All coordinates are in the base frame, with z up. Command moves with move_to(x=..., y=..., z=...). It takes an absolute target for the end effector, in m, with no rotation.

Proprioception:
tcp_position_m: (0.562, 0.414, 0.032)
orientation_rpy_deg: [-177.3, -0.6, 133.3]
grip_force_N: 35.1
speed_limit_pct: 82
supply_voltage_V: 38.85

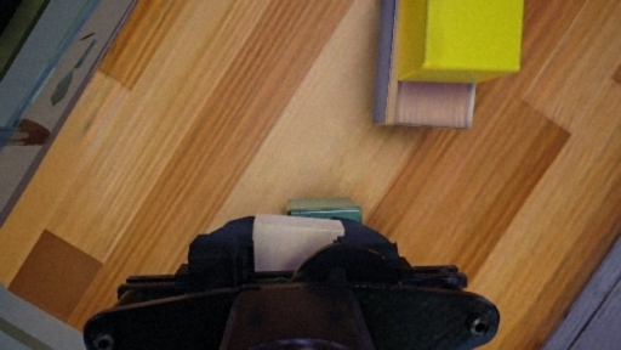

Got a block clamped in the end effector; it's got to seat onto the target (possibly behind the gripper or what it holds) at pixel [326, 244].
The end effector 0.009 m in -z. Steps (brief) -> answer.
Now at (0.562, 0.414, 0.032)
Move by (0.000, 0.000, -0.009)
x: 0.562 + 0.000 = 0.562
y: 0.414 + 0.000 = 0.414
z: 0.032 - 0.009 = 0.023
=> move_to(x=0.562, y=0.414, z=0.023)
